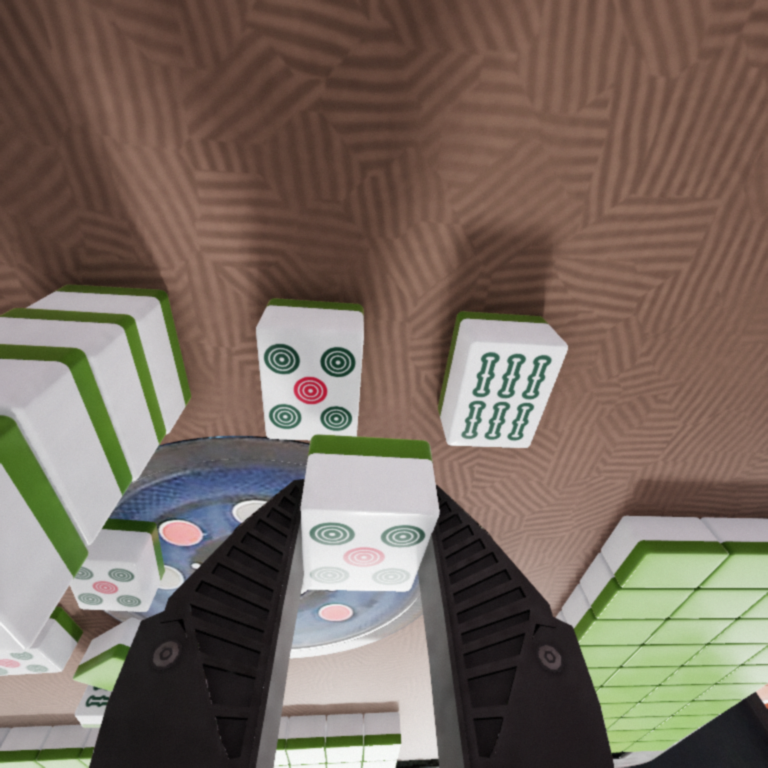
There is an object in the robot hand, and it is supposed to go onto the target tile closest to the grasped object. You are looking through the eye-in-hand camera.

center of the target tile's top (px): [310, 391]
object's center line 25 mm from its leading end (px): [363, 557]
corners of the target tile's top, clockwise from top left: [253, 325], [364, 332], [356, 443], [265, 440]
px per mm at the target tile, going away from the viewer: 2.3
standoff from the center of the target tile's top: 26.4 mm
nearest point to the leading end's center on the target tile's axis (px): [301, 440]
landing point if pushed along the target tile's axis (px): [364, 432]
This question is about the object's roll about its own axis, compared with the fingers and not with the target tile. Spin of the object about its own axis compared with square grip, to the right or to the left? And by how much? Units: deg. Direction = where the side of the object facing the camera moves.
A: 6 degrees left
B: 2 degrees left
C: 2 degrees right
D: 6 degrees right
C
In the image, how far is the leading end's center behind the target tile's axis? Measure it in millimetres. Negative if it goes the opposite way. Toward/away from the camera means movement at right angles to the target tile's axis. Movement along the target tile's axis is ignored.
18.1
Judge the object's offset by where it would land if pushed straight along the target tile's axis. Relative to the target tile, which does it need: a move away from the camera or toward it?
toward
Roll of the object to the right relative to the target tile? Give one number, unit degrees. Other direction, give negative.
1
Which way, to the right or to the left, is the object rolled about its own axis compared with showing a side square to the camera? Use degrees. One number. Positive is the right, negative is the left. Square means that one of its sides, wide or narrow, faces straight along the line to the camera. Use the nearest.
4
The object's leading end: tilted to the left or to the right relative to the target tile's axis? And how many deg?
0 degrees
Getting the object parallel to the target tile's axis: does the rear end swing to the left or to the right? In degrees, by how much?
0 degrees
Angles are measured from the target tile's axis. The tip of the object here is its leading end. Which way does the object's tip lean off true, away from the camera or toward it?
Toward
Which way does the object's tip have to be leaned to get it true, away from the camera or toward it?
Away
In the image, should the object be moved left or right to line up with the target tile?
Left
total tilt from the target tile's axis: 7 degrees
